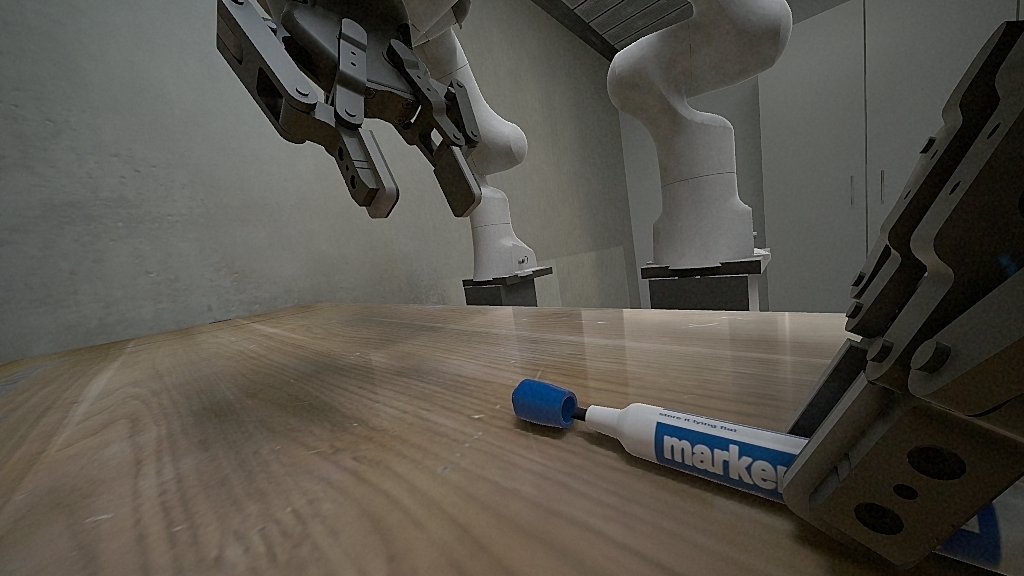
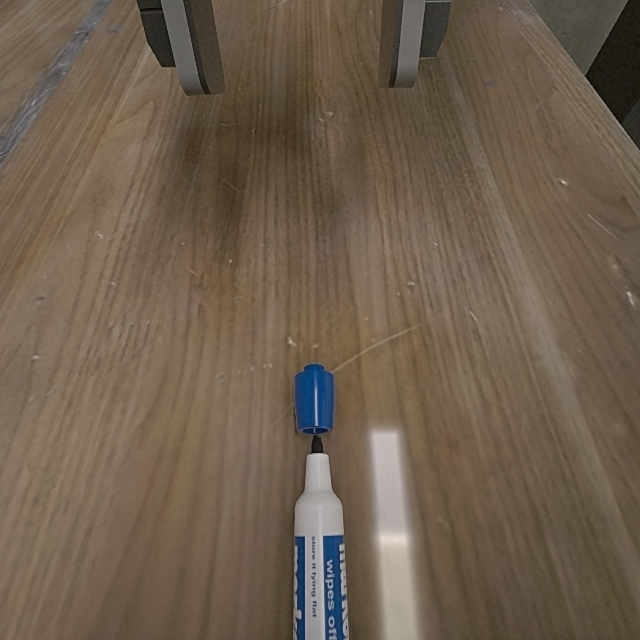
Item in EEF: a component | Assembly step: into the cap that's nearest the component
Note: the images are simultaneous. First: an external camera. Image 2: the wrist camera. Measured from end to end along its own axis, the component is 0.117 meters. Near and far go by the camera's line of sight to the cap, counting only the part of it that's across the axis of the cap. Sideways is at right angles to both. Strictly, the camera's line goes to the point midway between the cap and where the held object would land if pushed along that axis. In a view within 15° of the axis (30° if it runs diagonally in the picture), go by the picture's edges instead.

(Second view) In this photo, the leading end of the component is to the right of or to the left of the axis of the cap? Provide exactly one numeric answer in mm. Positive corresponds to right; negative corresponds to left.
0.3
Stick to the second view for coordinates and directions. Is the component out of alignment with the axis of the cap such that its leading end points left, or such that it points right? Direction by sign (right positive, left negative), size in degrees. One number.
0
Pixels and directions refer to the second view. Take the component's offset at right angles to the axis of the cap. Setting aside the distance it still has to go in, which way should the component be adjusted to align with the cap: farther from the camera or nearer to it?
Nearer
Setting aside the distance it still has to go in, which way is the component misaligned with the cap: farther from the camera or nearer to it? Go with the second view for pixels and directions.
Farther
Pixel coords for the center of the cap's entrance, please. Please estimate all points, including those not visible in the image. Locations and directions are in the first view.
(568, 409)
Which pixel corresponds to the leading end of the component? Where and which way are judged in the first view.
(571, 413)
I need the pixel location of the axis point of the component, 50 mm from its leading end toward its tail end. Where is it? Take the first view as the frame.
(708, 450)
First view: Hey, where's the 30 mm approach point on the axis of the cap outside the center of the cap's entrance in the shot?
(641, 428)
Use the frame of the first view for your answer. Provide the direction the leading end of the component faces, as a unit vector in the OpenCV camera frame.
[-0.75, 0.02, 0.66]
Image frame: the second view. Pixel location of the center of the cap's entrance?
(315, 430)
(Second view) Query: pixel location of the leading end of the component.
(315, 433)
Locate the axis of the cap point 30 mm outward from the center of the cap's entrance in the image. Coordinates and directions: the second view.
(316, 512)
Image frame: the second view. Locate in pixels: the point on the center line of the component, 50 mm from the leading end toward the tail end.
(318, 580)
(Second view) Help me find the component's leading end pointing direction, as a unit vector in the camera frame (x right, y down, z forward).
[-0.02, -0.87, 0.50]
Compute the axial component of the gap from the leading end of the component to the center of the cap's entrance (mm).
0.8 mm
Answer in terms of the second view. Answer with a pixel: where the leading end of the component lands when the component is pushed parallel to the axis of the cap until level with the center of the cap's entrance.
(315, 431)
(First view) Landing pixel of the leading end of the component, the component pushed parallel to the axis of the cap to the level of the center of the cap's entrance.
(569, 413)
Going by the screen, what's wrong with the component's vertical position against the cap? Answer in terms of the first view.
It's low
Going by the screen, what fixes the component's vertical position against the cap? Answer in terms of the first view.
Bring it higher
